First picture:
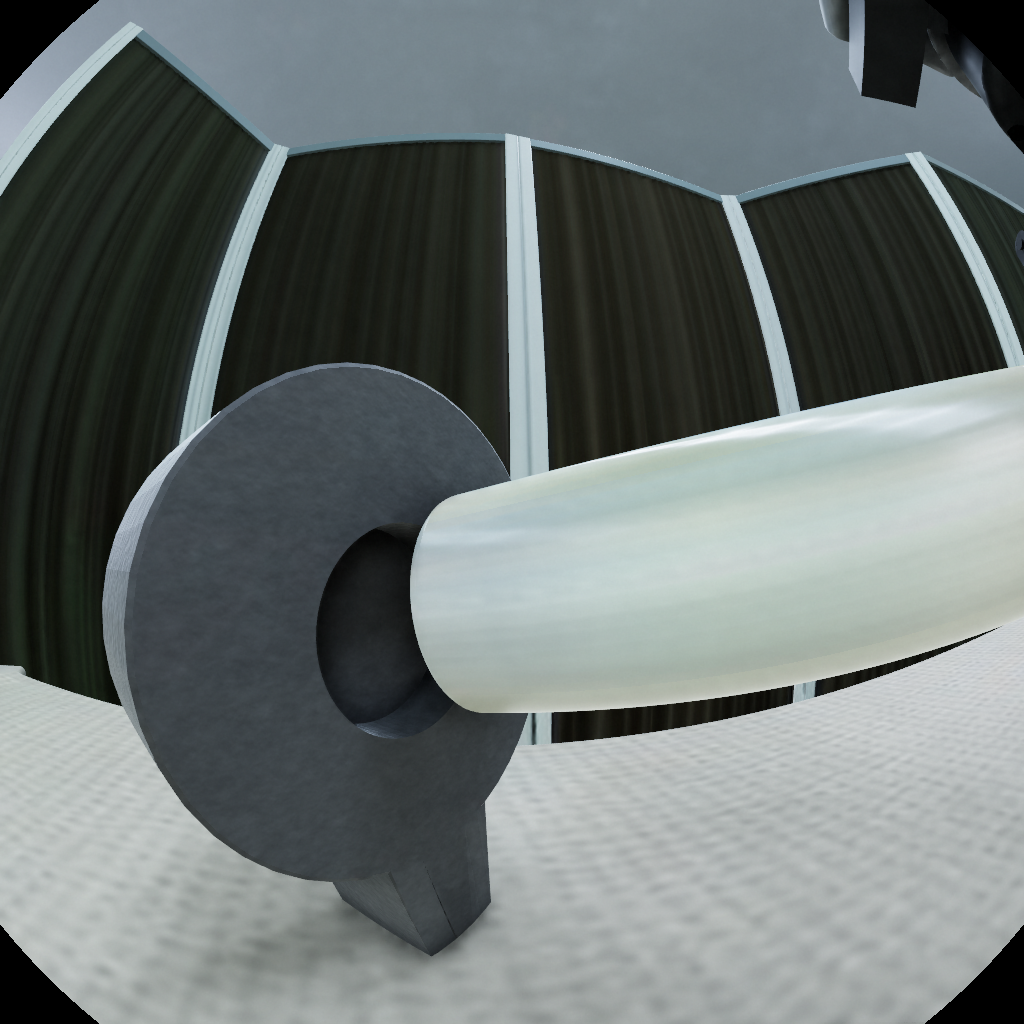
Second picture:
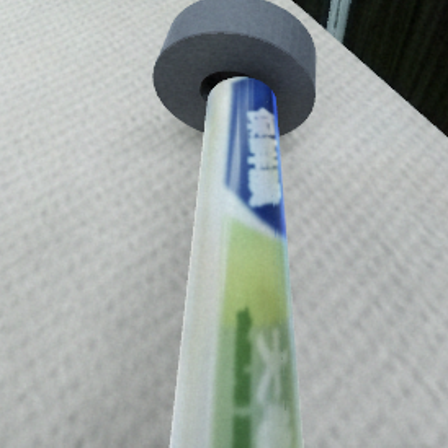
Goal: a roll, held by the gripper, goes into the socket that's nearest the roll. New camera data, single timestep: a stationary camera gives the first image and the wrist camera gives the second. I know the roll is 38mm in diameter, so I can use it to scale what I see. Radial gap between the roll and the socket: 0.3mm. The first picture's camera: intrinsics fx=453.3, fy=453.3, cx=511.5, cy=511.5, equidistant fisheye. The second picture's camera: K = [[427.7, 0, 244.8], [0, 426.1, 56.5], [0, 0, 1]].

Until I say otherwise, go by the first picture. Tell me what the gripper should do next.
Swing the roll's tail end 8° toward the bottom of the picture and 7° toward the viewer, pivoting on its leading end. Shift the roll 6 mm toward the bottom of the picture and 6 mm toward the viewer. Then guide it straight in.
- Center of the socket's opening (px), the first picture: (409, 631)
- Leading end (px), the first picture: (473, 603)
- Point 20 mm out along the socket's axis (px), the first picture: (503, 641)
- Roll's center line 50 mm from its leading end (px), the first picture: (775, 553)
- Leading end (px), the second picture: (241, 101)
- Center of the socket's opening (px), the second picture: (232, 94)
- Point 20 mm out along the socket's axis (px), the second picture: (226, 121)
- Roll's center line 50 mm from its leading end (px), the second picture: (240, 174)
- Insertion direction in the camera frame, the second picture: [0.14, -0.69, 0.71]
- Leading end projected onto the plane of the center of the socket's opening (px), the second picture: (244, 89)
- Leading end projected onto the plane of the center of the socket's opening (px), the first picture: (435, 602)
